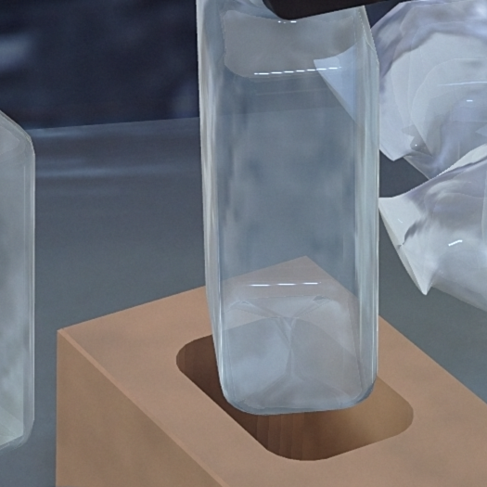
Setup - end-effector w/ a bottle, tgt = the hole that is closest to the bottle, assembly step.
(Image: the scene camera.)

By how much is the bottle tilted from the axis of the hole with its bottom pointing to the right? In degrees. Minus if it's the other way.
3.2
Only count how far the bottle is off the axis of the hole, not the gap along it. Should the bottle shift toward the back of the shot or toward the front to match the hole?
Toward the front
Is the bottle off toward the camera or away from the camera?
away from the camera
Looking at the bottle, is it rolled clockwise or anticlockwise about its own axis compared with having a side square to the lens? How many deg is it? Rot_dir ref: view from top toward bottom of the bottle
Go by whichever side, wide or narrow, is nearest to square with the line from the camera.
6.1° anticlockwise
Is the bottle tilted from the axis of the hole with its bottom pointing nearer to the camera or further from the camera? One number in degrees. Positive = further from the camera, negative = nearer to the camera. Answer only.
3.5
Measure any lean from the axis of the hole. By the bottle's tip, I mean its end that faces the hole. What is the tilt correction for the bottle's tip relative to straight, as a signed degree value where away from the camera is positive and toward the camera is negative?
-3.5°
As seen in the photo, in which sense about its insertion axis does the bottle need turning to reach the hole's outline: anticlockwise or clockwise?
anticlockwise
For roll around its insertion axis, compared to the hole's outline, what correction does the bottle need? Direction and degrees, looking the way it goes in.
Counterclockwise 26.6°
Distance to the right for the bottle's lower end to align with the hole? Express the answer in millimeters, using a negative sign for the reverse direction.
1
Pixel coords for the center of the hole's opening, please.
x=293, y=386
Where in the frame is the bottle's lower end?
x=290, y=352
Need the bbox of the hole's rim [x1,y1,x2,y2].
[176, 317, 413, 460]
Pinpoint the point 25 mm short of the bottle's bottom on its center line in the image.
x=288, y=214
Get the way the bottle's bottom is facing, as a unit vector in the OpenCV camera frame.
[0.01, 0.81, 0.59]
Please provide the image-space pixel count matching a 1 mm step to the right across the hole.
6.6
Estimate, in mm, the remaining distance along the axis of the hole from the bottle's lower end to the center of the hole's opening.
5 mm
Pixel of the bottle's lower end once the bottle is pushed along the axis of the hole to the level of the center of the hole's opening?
x=289, y=381
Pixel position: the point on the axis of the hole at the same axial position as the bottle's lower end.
x=295, y=357
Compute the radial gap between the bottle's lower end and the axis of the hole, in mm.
2
